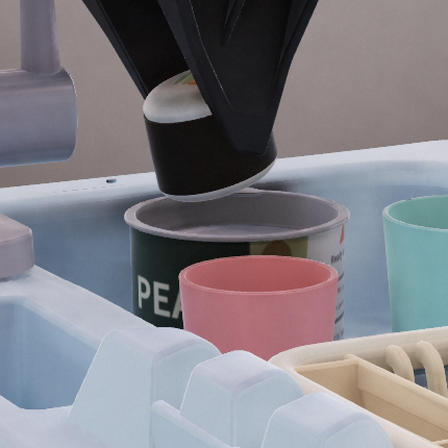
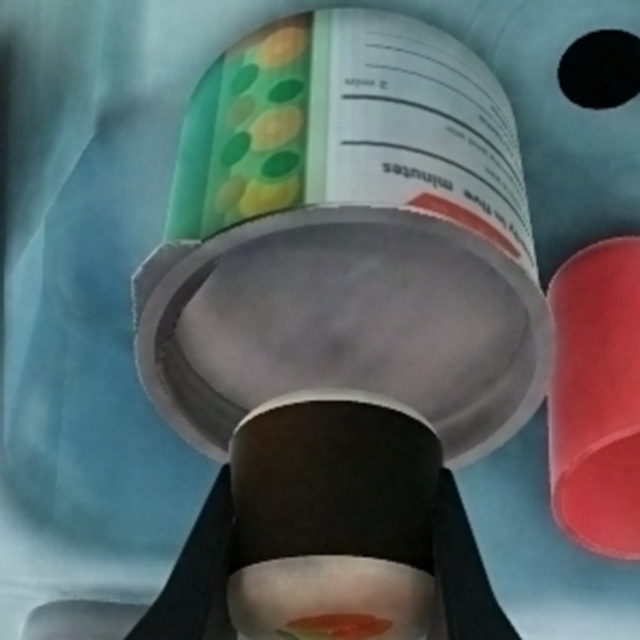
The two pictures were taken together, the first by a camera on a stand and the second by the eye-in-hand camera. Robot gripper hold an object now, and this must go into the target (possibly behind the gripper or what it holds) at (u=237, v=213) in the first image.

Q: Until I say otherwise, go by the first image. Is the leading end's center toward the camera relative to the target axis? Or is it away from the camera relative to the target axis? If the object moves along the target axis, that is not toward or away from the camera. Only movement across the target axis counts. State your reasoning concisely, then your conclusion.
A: The first image: leading end at (221, 184), target at (237, 213)
The second image: leading end at (337, 426), target at (349, 364)
Let g be the gap along the axis, d the offset away from the first image's camera, and s the offset to the right in the first image
s ≈ -4.6 mm
In the first image it looks 8.5 mm out along the axis: 0.98 g + 0.21 d = 8.5
In the second image it looks -1.7 mm across the axis (right is positive): -0.8 d + 0.6 s = -1.7
Solving: g = 9.0 mm, d = -1.3 mm
Answer: toward
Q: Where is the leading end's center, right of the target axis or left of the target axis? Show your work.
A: Leading end at (221, 184), target at (237, 213)
Gap along the axis ≈ 9.0 mm
Pushed straight in, it lands at (221, 214)
Its miss has a component of 15.6 px left
Scale that way ≈ 3.38 px/mm
Offset = 15.6 / 3.38 = 4.6 mm
Answer: left
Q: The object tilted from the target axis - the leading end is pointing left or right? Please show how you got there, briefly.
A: Leading end at (221, 184)
20 mm back along its center line: (205, 120)
If it were straight, that would be at (220, 116)
The difference has a component of 14.4 px left
At about 3.44 px/mm, that's 14.4 / 3.44 = 4.2 mm
Its tail end leans asin(4.2 / 20) = 12° that way, so its leading end points right
Answer: right
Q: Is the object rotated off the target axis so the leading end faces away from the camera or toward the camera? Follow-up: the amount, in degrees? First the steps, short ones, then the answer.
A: If it were straight, the object would be seen about 79° from end-on
It's seen about 70° from end-on
Its tail end leans 79 - 70 = 9° toward the camera, so its leading end points away from the camera
Answer: away, 9 deg
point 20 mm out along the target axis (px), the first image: (236, 146)
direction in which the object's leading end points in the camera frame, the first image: [0.21, 0.89, 0.40]
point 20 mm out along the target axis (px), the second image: (348, 464)
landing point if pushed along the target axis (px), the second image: (338, 382)
